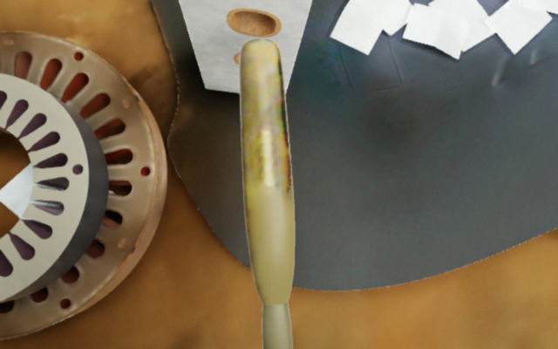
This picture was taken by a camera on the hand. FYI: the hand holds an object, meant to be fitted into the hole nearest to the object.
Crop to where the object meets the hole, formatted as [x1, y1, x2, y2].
[150, 0, 400, 250]
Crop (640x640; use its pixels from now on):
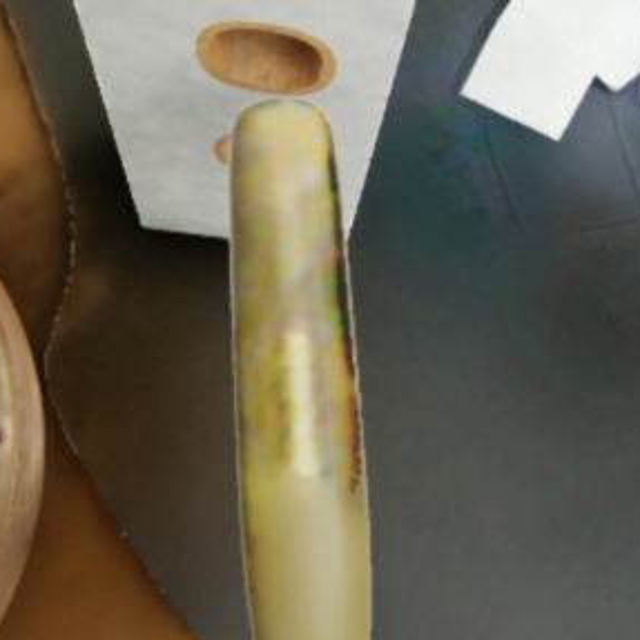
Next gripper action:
Swing the object's rear end 9 degrees left, pivoting on its leading end. Move the object 0.2 cm left and 0.4 cm away from the camera. Then push it straight in.
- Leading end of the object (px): (280, 114)
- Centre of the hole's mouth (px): (265, 60)
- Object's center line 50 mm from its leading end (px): (305, 555)
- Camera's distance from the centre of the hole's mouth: 11.9 cm
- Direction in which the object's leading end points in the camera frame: [-0.06, -0.99, 0.14]
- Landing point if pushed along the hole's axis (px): (288, 42)
